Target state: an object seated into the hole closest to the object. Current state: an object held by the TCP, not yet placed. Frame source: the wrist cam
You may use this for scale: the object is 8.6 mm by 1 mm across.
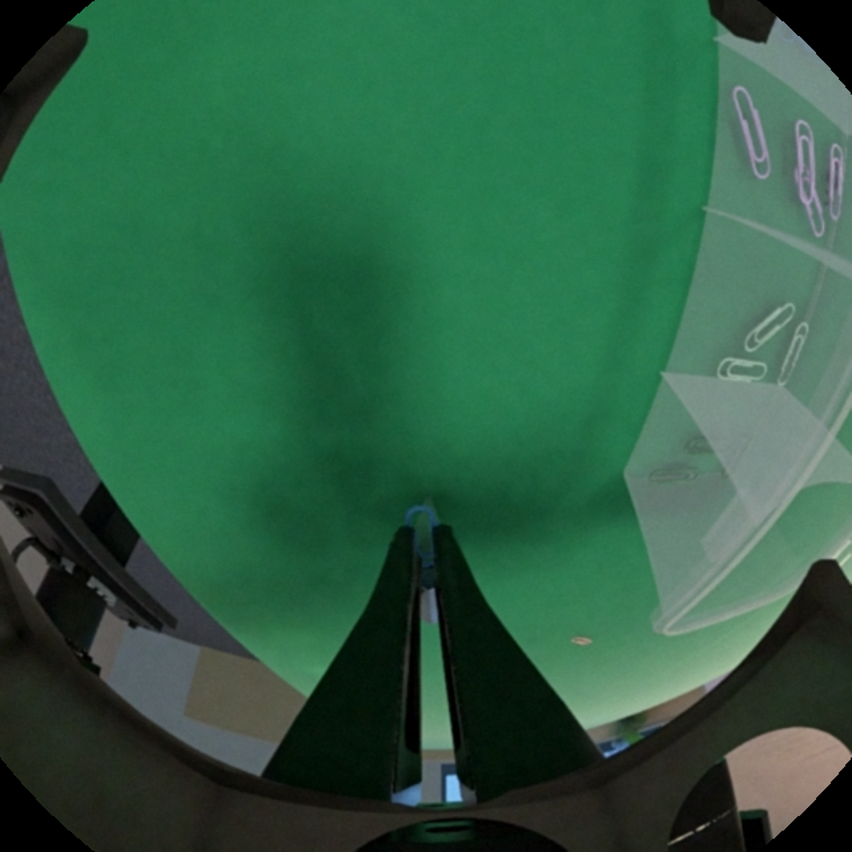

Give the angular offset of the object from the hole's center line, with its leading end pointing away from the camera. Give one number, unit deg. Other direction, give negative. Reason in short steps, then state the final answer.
If it were straight, the object would be seen about 30° from end-on
It's seen about 32° from end-on
Its tail end leans 32 - 30 = 2° further from the camera, so its leading end points nearer to the camera
=> -2
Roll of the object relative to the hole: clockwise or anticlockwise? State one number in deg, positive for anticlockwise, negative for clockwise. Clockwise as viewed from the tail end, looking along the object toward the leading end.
1
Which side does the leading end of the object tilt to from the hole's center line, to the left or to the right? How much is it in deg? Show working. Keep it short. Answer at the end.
Leading end at (426, 566)
20 mm back along its center line: (423, 526)
If it were straight, that would be at (423, 528)
The difference has a component of 0.2 px to the left
At about 3.75 px/mm, that's 0.2 / 3.75 = 0.1 mm
Its tail end leans asin(0.1 / 20) = 0° that way
=> 0°
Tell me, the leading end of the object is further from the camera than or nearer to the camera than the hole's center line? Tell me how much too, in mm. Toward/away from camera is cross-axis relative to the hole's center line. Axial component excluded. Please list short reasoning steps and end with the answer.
Leading end at (426, 566), hole at (428, 565)
Gap along the axis ≈ 2.9 mm
Pushed straight in, it lands at (426, 570)
Its miss has a component of 4.9 px nearer to the camera
Scale that way ≈ 2.69 px/mm
Offset = 4.9 / 2.69 = 1.8 mm
=> nearer, 1.8 mm
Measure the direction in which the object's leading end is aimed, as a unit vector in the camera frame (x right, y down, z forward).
[0.04, 0.81, 0.59]
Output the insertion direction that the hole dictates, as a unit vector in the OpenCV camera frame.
[0.04, 0.78, 0.62]
